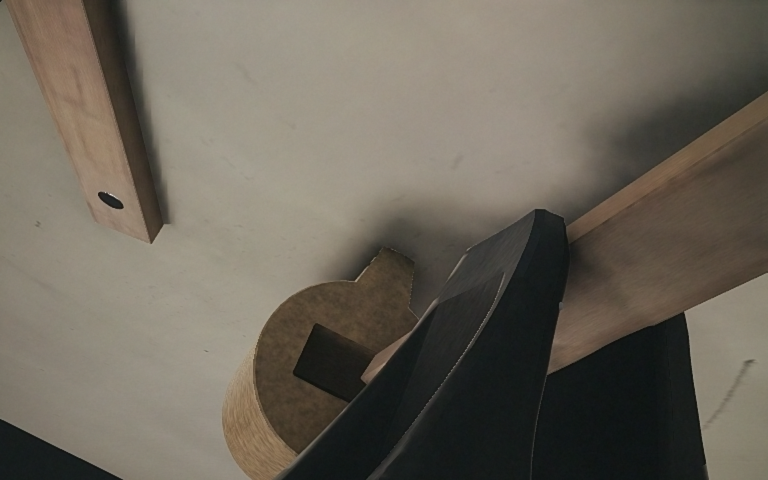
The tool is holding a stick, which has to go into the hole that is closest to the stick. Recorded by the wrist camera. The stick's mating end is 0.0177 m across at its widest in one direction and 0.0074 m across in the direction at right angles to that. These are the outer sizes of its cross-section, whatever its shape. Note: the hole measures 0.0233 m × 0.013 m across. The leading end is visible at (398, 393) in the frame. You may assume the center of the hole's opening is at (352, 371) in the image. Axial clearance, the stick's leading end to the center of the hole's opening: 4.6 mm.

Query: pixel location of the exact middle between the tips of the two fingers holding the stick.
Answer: (578, 274)
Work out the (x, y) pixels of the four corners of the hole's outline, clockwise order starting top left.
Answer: (315, 322), (409, 368), (389, 422), (291, 375)
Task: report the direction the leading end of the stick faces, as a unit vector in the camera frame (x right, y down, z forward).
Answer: [-0.50, 0.45, 0.74]
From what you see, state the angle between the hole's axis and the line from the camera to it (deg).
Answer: 22 degrees
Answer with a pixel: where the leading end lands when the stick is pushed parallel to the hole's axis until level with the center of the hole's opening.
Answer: (391, 398)
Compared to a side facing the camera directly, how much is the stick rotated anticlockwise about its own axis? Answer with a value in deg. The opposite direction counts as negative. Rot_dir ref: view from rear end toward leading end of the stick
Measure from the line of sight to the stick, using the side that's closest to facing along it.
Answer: 24
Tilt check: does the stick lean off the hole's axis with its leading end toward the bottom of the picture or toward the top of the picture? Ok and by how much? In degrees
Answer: Down, 6 degrees
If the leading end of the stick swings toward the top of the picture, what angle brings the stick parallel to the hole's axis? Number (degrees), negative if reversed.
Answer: 6
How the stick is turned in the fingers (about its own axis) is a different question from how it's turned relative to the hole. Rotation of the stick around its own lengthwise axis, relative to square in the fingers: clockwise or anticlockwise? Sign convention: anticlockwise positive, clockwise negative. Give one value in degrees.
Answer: -13
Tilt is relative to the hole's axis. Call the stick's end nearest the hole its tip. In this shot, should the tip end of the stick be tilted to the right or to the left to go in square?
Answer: It should be tilted to the right.
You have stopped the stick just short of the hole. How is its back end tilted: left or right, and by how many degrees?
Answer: Right, 11°
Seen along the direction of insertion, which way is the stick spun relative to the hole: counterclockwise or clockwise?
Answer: It's spun clockwise.
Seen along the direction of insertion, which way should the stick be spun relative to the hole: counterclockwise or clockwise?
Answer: It should be spun counterclockwise.
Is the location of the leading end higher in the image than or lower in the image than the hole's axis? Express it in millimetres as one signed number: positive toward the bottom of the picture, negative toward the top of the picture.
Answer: 5.1
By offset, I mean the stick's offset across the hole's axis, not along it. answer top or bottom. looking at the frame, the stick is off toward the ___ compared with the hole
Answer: bottom
